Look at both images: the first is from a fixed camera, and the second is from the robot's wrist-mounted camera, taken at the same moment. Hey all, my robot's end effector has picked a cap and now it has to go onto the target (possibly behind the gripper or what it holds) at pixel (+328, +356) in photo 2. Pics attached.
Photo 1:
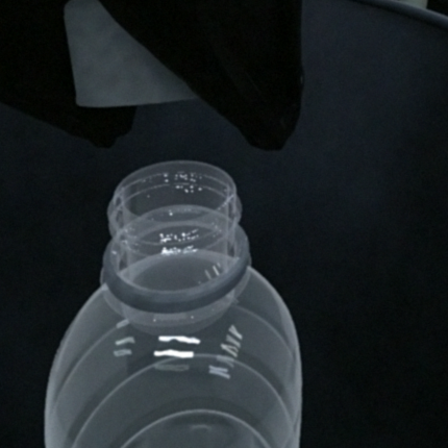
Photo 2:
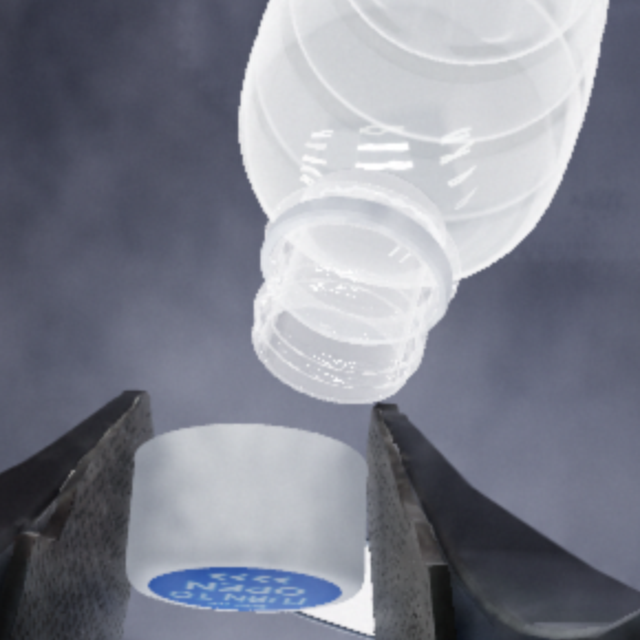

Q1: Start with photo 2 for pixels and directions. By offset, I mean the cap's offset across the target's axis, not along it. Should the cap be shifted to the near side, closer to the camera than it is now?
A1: No

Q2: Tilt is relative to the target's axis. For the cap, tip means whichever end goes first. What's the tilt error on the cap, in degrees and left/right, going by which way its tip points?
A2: 15.4° left

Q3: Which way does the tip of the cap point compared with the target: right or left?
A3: Left

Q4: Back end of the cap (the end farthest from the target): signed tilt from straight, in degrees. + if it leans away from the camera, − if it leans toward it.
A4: 9.3°

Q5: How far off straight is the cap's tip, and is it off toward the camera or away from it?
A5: 9.3°, toward the camera

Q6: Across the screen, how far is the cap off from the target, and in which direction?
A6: 5.6 mm to the left

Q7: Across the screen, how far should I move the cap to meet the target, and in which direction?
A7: 5.6 mm to the right

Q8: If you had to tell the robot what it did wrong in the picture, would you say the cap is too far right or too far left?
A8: I'd say it's too far left.
